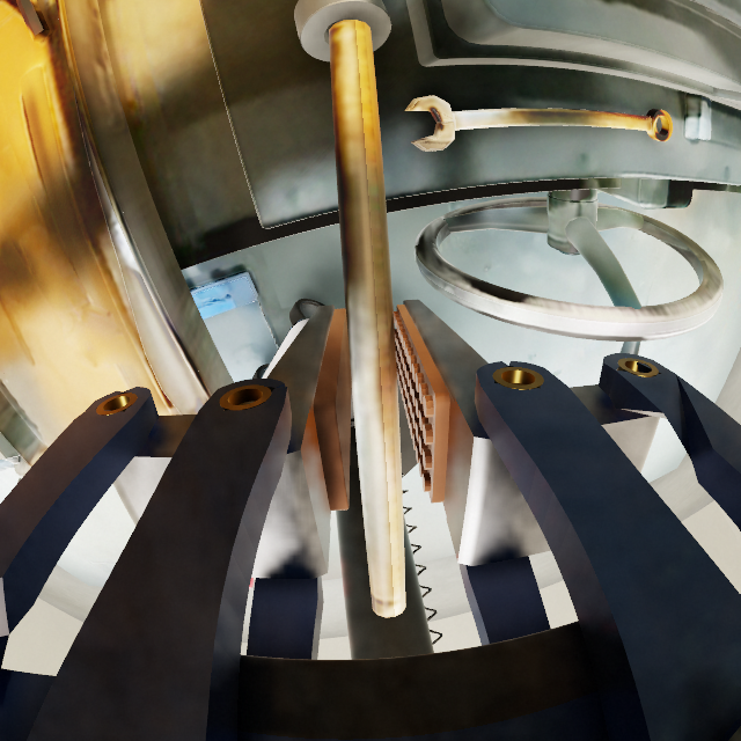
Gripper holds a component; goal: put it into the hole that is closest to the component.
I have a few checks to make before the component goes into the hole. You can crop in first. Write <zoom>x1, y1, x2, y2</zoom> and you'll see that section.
<zoom>250, 0, 430, 180</zoom>
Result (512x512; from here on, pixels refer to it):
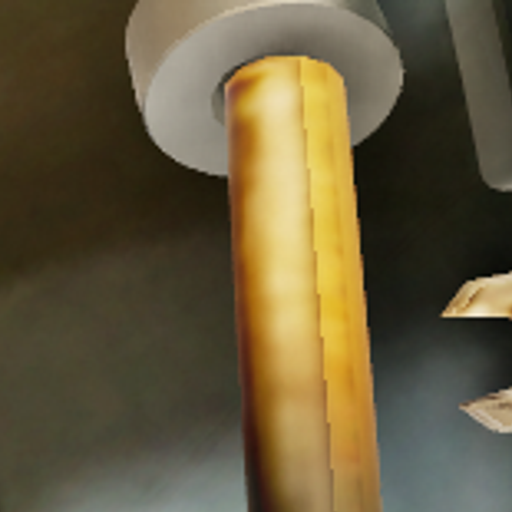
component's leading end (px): (284, 90)
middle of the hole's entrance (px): (275, 95)
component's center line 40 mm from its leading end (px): (306, 391)
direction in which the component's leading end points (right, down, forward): [-0.07, -0.97, -0.22]
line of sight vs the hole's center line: 43°
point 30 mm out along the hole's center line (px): (336, 273)
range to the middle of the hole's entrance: 13.6 cm
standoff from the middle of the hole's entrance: 4.1 mm
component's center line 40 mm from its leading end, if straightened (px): (375, 355)
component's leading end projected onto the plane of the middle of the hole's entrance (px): (276, 70)
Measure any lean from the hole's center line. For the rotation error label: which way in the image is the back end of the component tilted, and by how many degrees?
Left, 11°
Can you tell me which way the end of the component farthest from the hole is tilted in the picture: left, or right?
Left
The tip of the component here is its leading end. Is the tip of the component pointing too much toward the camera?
Yes
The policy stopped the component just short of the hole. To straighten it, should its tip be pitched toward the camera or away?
Its tip should be pitched away from the camera.
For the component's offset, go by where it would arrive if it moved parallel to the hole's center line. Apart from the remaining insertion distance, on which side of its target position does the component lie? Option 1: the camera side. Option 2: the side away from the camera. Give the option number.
1
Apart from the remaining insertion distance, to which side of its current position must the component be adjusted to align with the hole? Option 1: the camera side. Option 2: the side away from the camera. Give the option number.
2
